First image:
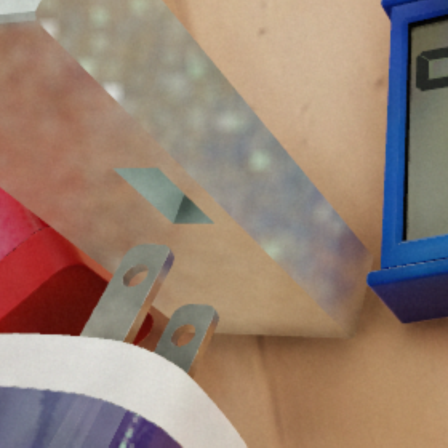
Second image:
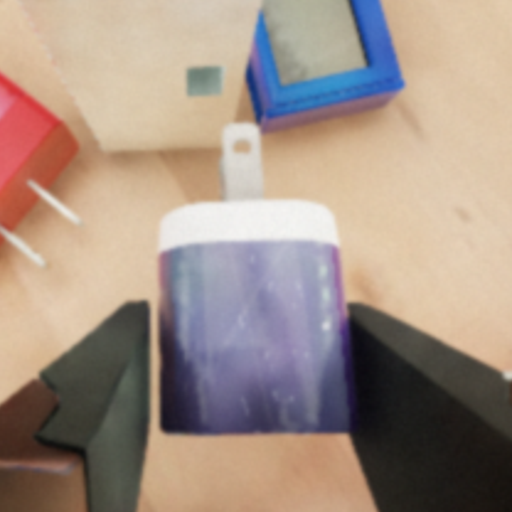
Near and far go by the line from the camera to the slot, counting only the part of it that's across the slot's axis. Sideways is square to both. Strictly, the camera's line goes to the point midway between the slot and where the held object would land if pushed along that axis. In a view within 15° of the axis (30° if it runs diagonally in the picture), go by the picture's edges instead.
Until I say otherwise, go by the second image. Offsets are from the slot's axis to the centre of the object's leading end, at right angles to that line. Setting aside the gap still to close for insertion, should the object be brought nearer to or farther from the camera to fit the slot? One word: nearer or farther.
nearer
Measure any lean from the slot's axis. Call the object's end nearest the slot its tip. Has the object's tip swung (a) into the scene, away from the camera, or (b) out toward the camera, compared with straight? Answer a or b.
a
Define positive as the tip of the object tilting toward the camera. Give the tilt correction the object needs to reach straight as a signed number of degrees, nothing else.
9.9
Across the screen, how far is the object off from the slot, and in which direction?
5.5 mm to the right
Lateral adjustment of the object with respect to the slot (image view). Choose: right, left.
Left
